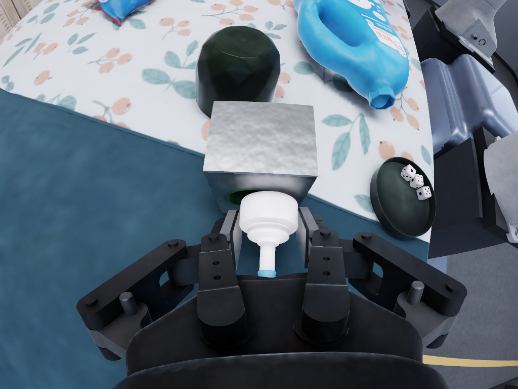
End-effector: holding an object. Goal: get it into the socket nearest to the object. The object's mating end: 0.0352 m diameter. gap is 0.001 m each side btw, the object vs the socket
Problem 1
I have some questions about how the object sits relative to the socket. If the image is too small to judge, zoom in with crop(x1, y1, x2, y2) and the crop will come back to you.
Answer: crop(190, 160, 340, 310)
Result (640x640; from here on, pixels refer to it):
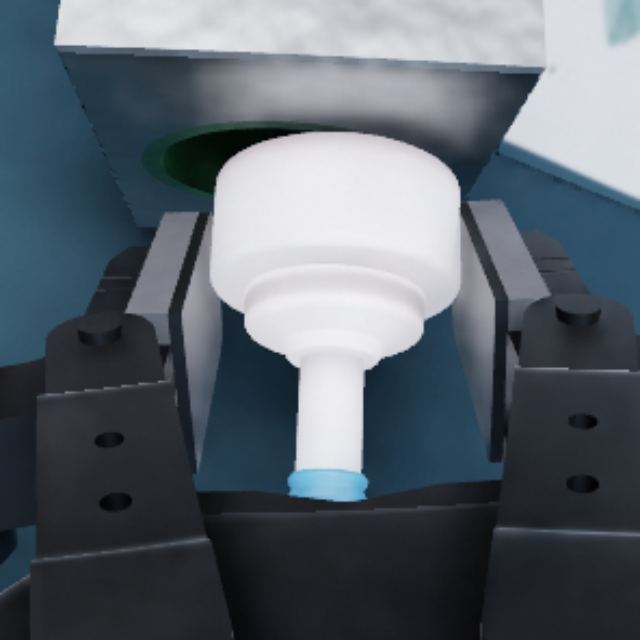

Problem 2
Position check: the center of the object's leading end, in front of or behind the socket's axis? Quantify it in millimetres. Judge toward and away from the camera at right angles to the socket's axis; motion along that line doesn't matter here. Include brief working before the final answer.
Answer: Leading end at (337, 191), socket at (283, 170)
Gap along the axis ≈ 4.7 mm
Pushed straight in, it lands at (338, 161)
Its miss has a component of 11.1 px toward the viewer
Scale that way ≈ 2.07 px/mm
Offset = 11.1 / 2.07 = 5.4 mm
Final answer: in front, 5.4 mm

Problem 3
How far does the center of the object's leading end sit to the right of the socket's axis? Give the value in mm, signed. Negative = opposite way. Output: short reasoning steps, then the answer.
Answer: Leading end at (337, 191), socket at (283, 170)
Gap along the axis ≈ 4.7 mm
Pushed straight in, it lands at (338, 161)
Its miss has a component of 54.9 px to the right
Scale that way ≈ 6.76 px/mm
Offset = 54.9 / 6.76 = 8.1 mm
Final answer: 8.1

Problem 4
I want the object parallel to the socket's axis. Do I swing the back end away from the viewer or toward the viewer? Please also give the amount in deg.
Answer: away, 11°
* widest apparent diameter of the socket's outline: 247 px
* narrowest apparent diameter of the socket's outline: 75 px
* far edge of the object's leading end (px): (333, 242)
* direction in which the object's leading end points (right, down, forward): [0.04, -0.87, 0.50]
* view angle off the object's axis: 63°
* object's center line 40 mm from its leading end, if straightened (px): (328, 471)
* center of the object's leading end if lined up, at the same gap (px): (281, 200)
